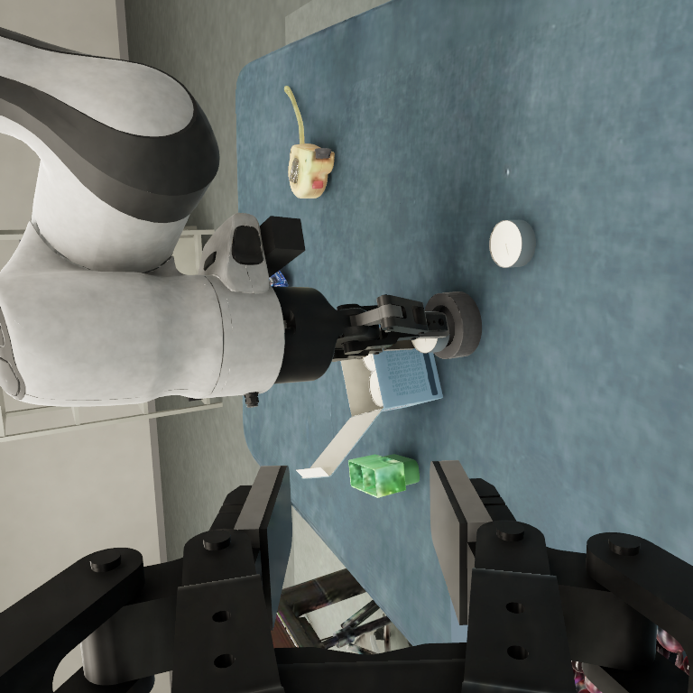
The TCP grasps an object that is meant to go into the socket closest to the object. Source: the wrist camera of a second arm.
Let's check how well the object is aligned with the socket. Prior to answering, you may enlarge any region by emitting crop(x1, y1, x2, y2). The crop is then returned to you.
crop(400, 270, 500, 370)
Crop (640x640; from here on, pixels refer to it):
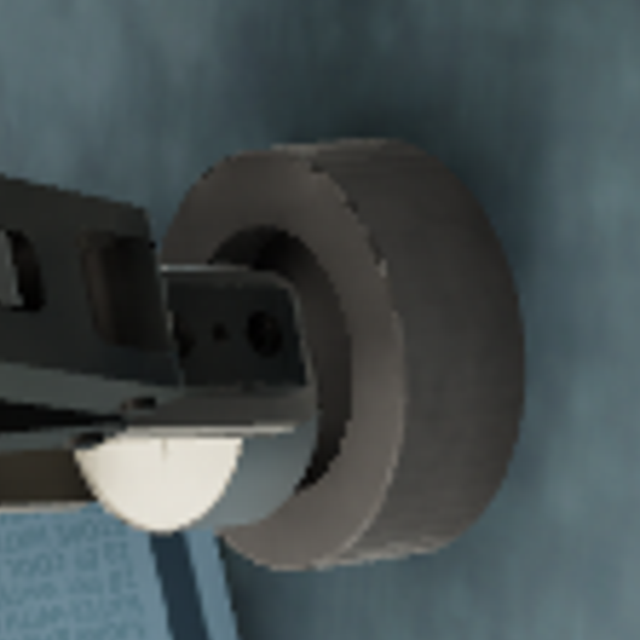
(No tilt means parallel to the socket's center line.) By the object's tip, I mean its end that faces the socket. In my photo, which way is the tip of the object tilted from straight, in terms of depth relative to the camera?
Away from the camera
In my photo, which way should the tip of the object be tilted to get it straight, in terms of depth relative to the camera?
Toward the camera
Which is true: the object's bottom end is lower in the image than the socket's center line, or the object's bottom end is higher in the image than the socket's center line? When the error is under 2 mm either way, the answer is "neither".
lower
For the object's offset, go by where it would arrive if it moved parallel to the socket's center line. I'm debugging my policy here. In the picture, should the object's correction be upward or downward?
Upward
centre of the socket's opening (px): (268, 361)
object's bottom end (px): (228, 394)
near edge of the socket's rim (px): (351, 350)
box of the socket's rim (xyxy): [188, 226, 353, 495]
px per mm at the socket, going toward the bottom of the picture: 6.8
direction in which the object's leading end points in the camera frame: [0.81, -0.07, 0.58]
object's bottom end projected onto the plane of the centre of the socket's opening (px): (275, 389)
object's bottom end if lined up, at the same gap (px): (221, 366)
